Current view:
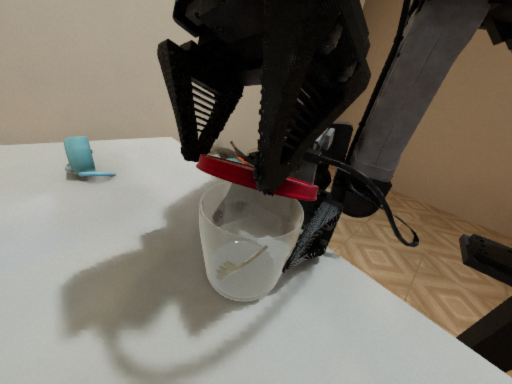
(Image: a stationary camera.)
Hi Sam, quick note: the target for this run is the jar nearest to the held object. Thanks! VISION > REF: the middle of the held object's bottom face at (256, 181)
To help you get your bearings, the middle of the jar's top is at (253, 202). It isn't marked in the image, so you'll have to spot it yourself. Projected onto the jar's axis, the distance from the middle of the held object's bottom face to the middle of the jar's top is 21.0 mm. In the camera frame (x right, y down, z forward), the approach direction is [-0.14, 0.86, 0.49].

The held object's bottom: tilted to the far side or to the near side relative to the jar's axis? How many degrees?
20° to the near side
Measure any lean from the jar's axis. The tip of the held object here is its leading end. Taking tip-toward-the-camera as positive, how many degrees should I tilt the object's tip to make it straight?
-20 degrees
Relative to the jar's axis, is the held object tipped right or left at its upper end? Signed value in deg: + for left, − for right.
-7
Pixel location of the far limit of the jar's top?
(256, 180)
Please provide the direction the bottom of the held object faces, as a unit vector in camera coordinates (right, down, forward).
[-0.27, 0.95, 0.15]
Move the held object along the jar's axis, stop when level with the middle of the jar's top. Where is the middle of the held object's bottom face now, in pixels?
(253, 202)
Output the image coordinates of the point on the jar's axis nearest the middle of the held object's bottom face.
(256, 181)
